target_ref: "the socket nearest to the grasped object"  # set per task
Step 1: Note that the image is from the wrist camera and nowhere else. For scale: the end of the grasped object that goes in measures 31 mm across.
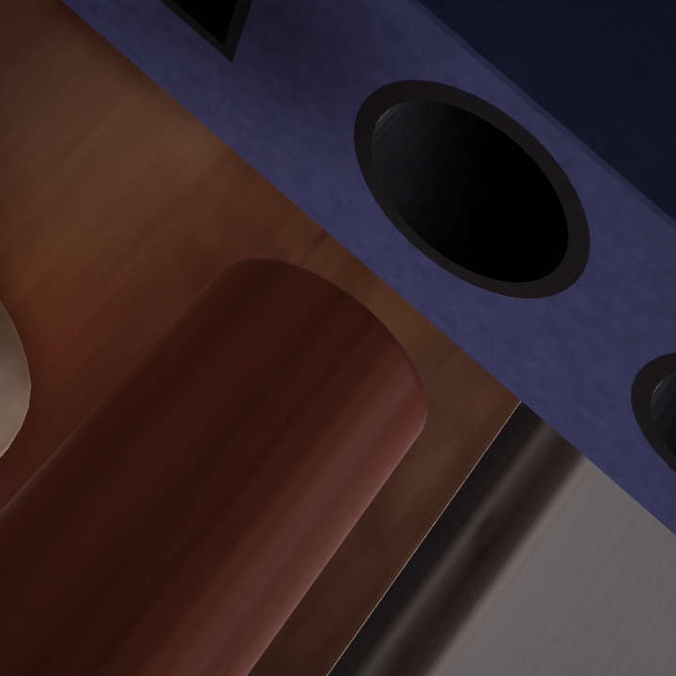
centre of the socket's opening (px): [464, 196]
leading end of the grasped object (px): [322, 348]
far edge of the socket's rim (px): [424, 241]
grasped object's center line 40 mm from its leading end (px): [110, 610]
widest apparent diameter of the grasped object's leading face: 255 px
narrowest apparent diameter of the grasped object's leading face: 119 px
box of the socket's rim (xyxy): [371, 100, 568, 282]
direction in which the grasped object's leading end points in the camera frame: [0.58, -0.70, 0.43]
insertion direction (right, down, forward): [0.63, -0.70, 0.35]
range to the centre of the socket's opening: 15.1 cm
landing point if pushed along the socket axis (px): [478, 170]

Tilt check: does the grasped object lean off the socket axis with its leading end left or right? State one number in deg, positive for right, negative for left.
-2

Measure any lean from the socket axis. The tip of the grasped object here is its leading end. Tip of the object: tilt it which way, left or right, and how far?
2° to the right

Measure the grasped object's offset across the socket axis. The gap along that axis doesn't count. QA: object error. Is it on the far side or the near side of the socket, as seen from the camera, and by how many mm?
Near side, 7 mm

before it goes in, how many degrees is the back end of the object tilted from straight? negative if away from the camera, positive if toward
+5°
